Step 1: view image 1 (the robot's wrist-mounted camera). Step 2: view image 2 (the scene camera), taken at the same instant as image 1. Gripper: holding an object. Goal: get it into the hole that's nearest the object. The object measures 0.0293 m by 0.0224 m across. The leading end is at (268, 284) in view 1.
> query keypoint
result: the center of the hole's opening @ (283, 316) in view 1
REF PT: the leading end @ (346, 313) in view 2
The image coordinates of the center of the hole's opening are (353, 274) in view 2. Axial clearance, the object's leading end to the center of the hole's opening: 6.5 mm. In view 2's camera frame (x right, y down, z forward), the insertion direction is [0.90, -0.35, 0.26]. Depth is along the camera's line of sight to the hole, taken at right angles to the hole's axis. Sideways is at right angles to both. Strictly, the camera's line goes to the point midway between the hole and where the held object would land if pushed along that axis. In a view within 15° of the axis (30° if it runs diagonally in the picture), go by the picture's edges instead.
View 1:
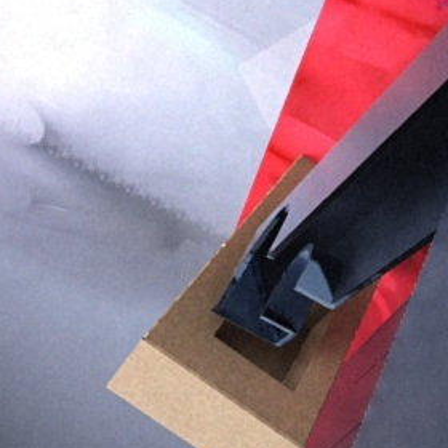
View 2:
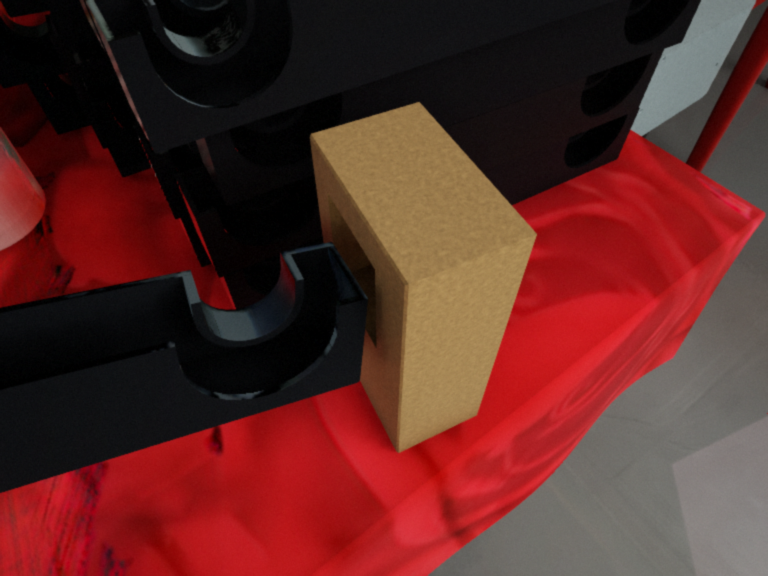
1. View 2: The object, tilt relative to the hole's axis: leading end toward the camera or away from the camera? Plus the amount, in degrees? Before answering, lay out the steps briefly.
If it were straight, the object would be seen about 79° from end-on
It's seen about 72° from end-on
Its back end leans 79 - 72 = 7° toward the camera, so its leading end points away from the camera
So: 7° away

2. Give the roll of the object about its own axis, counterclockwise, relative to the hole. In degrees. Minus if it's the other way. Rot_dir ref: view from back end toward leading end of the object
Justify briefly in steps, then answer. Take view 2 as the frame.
Across its leading end, its midline runs from (330, 285) to (363, 343)
Matched to the hole, that would run from (330, 281) to (363, 347)
So it's rolled about 8° counterclockwise
So: 8

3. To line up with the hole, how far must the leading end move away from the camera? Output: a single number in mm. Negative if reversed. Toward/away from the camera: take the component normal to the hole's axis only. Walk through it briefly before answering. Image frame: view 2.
View 2: leading end at (346, 313), hole at (353, 274)
View 1: leading end at (268, 284), hole at (283, 316)
Let g be the gap along the axis, d the offset away from view 2's camera, and s the offset downward in view 2
s ≈ 8.8 mm
In view 2 it looks 5.2 mm out along the axis: 0.98 g + 0.22 d - 0.01 s = 5.2
In view 1 it looks 2.9 mm out along the axis: 0.59 g + 0.74 d + 0.32 s = 2.9
Solving: g = 6.5 mm, d = -5.1 mm
So: 5.1

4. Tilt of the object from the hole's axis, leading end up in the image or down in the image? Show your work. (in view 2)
Leading end at (346, 313)
50 mm back along its center line: (135, 366)
If it were straight, that would be at (147, 391)
The difference has a component of 28.0 px up in the image
At about 4.44 px/mm, that's 28.0 / 4.44 = 6.3 mm
Its back end leans asin(6.3 / 50) = 7° that way, so its leading end points down in the image
So: Down
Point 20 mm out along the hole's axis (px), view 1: (314, 284)
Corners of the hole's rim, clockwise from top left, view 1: (274, 251), (341, 300), (294, 392), (213, 335)
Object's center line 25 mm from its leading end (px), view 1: (302, 254)
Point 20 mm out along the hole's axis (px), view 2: (282, 300)
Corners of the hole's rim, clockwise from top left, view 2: (327, 192), (375, 269), (376, 349), (336, 277)
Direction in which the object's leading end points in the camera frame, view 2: [0.90, -0.22, 0.38]
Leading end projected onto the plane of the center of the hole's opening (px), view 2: (369, 303)
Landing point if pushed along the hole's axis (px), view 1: (258, 295)
